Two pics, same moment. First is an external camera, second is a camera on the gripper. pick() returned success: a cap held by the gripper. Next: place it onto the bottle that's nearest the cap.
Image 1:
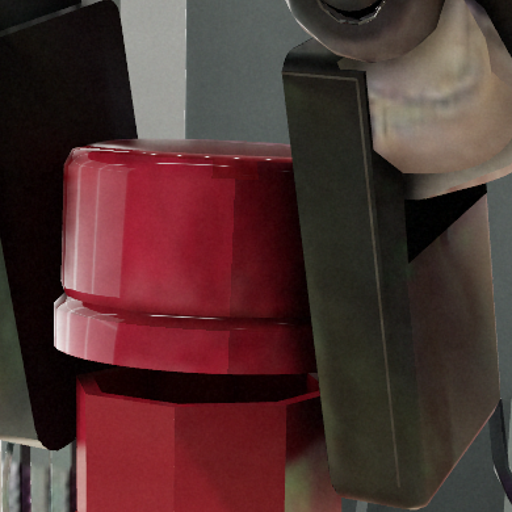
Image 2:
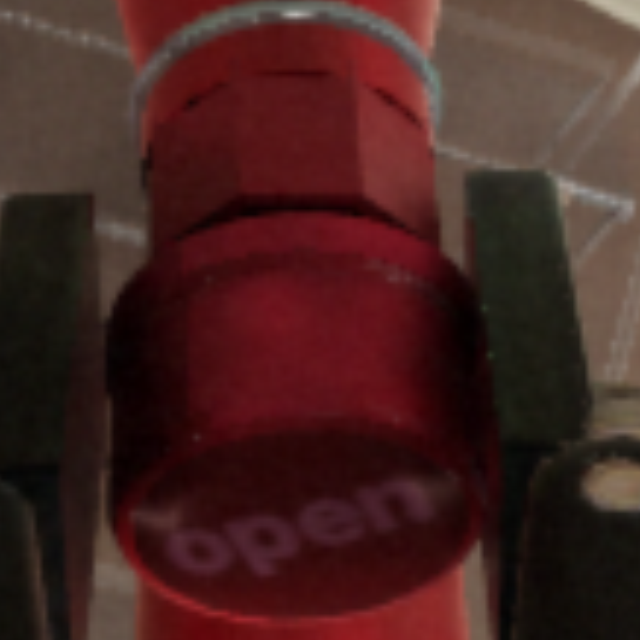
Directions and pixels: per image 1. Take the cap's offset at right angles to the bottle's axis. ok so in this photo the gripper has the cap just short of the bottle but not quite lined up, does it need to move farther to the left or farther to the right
farther to the left

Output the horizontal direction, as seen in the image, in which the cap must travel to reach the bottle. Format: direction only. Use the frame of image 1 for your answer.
left

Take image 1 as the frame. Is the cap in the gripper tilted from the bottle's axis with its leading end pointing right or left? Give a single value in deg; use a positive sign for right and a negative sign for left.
-1
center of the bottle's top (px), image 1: (208, 382)
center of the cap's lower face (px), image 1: (220, 347)
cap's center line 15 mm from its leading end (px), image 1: (225, 177)
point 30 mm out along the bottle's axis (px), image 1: (212, 34)
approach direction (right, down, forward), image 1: [-0.02, 0.98, 0.18]
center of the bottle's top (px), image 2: (294, 291)
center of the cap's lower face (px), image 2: (295, 335)
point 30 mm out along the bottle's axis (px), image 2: (311, 632)
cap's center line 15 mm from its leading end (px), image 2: (300, 501)
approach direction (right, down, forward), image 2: [-0.08, -0.65, 0.75]
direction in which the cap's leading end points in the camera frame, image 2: [-0.06, -0.67, 0.74]
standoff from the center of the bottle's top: 2.9 mm
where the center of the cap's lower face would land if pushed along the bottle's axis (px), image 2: (294, 305)
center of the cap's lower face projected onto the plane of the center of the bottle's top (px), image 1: (219, 379)

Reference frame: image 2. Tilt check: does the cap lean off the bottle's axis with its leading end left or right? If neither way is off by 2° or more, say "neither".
neither

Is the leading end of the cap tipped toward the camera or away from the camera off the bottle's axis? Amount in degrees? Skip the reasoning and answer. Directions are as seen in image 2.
toward, 1°
